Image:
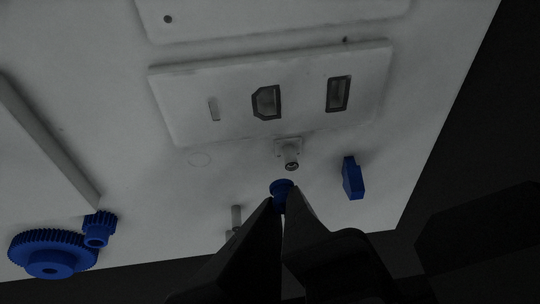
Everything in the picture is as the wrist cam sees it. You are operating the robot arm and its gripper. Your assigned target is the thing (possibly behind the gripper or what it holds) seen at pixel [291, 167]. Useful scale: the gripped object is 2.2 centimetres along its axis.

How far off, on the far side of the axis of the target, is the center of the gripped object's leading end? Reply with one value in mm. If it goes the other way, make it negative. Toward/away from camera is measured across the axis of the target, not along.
-3.7
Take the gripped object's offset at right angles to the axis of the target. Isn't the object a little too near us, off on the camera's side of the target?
Yes
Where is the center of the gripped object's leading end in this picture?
(281, 185)
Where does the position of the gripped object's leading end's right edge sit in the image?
(293, 183)
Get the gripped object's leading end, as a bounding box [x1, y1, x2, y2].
[268, 178, 293, 192]
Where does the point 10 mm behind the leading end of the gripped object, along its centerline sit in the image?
(284, 200)
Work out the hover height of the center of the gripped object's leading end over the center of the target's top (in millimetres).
14.5
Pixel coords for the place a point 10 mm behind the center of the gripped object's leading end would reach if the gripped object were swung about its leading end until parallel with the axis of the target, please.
(283, 200)
